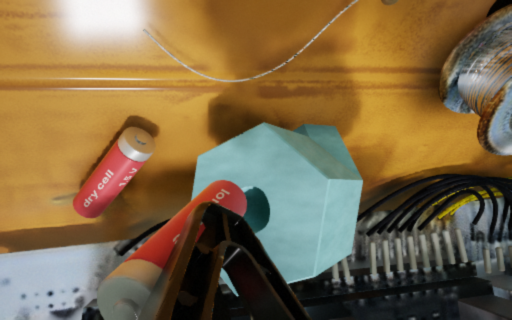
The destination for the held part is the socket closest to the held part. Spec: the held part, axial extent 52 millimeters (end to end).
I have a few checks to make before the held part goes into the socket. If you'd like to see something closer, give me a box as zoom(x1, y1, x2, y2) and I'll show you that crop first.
zoom(50, 80, 290, 320)
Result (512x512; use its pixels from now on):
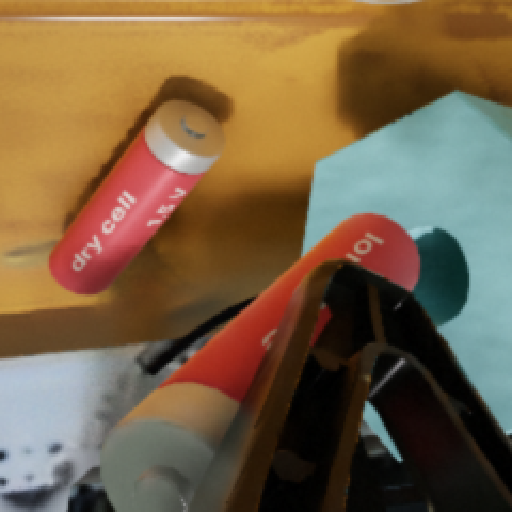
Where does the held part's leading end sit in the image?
(375,256)
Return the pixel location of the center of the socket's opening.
(425,276)
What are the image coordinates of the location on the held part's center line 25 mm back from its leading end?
(300,341)
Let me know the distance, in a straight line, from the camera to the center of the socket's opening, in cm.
12.0 cm
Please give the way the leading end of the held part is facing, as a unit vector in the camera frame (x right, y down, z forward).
[0.27, -0.29, 0.92]
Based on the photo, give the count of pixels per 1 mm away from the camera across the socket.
5.4
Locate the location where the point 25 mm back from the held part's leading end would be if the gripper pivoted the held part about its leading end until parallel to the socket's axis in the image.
(254,264)
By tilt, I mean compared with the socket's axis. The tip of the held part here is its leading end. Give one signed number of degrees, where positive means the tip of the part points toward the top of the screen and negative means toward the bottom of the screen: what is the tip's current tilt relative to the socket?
22.0
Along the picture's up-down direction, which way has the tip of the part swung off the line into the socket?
Upward
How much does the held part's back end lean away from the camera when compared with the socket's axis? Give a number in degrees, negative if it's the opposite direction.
-10.9
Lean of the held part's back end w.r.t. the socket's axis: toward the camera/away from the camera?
toward
